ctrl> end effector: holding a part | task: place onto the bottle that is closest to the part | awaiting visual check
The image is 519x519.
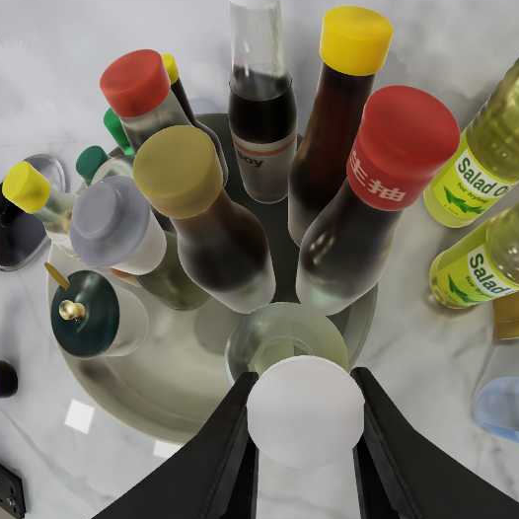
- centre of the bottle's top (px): x=283, y=371
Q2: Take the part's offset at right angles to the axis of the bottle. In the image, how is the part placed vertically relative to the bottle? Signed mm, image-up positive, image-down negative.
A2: -8.6 mm
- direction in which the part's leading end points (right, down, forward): [-0.03, 0.32, 0.95]
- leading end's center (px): x=305, y=406
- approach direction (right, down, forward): [-0.06, 0.39, 0.92]
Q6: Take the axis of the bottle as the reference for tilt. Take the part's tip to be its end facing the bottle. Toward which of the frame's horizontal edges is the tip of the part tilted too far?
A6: Toward the top edge
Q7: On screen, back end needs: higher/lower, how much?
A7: Higher, 4°
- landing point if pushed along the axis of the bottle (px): x=302, y=395
